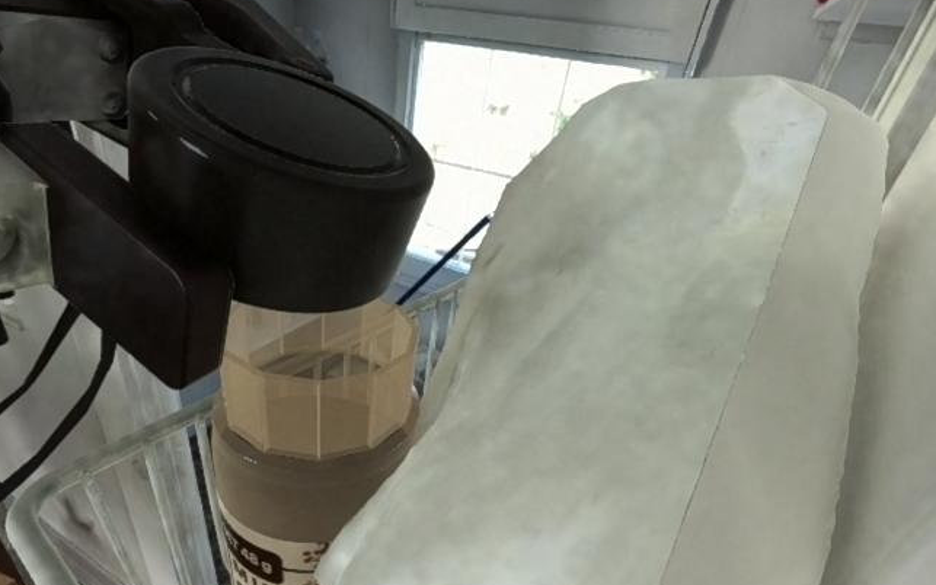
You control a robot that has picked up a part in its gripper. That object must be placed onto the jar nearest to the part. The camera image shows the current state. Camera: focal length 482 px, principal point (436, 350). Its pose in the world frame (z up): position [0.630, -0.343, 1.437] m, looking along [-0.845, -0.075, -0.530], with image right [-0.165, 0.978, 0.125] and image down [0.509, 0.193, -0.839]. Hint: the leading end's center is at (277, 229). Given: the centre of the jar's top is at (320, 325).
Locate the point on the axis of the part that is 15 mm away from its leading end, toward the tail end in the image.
(294, 148)
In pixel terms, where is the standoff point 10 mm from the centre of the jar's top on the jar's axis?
(319, 277)
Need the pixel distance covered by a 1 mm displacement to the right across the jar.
5.4
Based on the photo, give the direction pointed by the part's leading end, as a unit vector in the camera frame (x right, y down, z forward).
[-0.38, 0.70, 0.61]
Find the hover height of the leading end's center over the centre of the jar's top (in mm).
17
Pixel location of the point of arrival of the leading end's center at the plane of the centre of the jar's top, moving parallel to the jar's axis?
(282, 316)
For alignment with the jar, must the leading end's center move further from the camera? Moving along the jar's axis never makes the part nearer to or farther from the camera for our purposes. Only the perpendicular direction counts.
No
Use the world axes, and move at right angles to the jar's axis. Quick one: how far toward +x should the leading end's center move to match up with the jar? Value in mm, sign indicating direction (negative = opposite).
0
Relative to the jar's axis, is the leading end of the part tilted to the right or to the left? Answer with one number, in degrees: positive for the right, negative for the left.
-12.6
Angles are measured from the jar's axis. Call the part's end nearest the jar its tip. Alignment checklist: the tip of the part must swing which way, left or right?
right
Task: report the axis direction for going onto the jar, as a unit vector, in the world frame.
[0.00, 0.00, -1.00]
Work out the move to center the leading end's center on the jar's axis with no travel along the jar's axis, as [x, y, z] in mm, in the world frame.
[0.4, 7.8, 0.0]
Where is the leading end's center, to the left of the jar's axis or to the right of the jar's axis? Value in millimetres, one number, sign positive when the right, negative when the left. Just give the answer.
-7
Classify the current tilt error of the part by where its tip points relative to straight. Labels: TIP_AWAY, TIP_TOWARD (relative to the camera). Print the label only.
TIP_AWAY
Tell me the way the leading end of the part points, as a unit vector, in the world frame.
[-0.10, -0.28, -0.95]
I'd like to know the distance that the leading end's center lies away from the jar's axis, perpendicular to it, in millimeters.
8
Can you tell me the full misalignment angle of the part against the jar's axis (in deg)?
17.4
